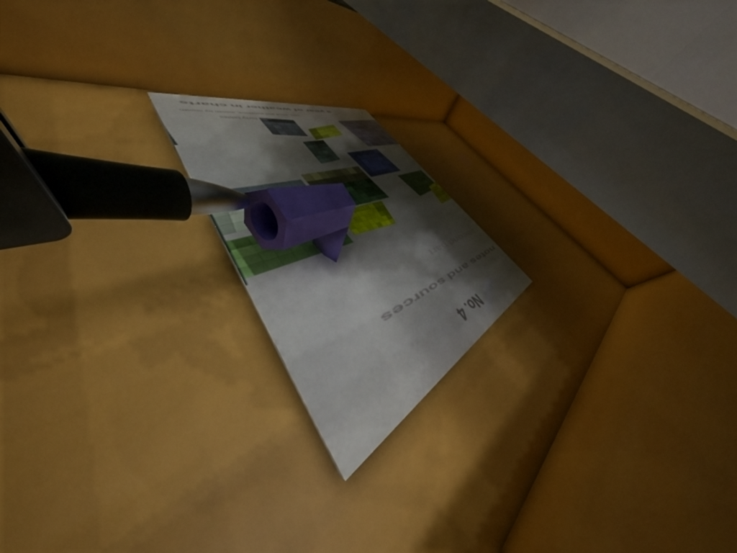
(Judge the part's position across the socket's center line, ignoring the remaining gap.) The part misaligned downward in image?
No
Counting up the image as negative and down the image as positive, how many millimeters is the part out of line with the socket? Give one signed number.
-6.9 mm
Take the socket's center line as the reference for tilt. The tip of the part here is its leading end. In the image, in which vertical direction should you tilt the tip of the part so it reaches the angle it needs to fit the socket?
Up
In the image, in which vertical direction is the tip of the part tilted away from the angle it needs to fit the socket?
Down
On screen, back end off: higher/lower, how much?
Higher, 10°
